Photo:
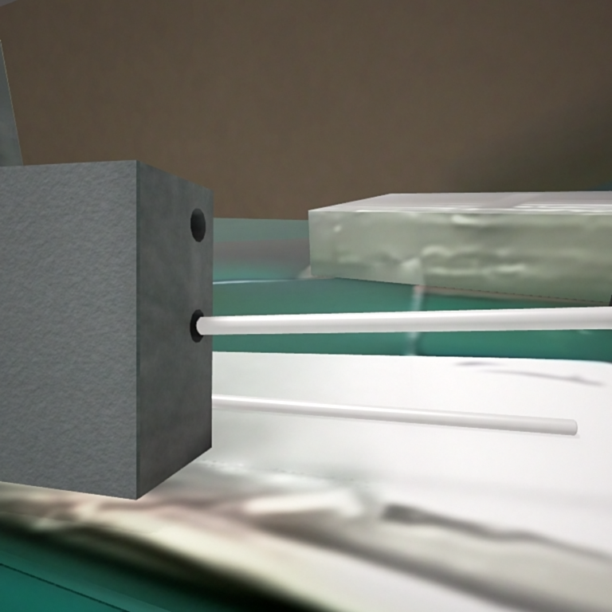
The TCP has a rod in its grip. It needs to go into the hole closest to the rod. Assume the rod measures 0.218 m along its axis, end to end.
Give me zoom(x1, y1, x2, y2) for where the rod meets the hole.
zoom(150, 250, 310, 410)
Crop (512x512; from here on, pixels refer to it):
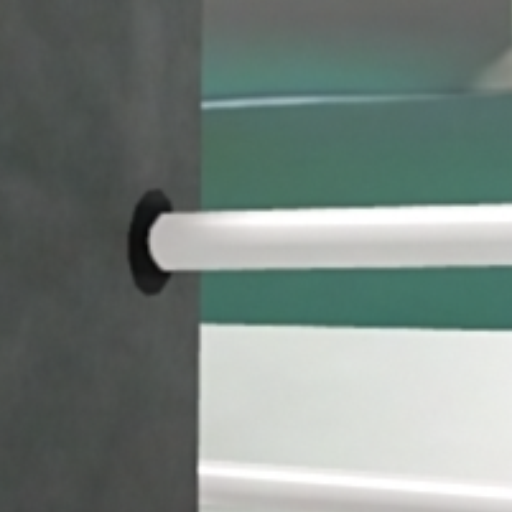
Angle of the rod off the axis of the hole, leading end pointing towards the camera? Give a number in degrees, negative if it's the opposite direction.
-2.0
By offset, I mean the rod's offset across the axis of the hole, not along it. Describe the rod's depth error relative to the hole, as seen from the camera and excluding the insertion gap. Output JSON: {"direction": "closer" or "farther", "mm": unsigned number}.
{"direction": "closer", "mm": 5}
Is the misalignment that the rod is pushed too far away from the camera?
No
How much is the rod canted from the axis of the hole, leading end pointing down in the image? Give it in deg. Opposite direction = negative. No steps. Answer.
+3.1
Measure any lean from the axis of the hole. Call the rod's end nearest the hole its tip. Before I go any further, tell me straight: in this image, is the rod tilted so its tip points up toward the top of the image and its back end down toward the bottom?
No
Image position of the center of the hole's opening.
x=153, y=242
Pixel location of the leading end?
x=159, y=241
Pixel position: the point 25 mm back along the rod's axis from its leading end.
x=446, y=236
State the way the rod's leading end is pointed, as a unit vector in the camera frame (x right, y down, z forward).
[-0.96, 0.03, 0.29]
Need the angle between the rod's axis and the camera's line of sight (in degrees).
61.8 deg
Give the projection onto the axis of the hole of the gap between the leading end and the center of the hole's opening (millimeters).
3 mm
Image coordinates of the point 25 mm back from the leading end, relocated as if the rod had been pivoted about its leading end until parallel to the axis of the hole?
x=449, y=253
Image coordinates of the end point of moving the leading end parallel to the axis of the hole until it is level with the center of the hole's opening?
x=127, y=240
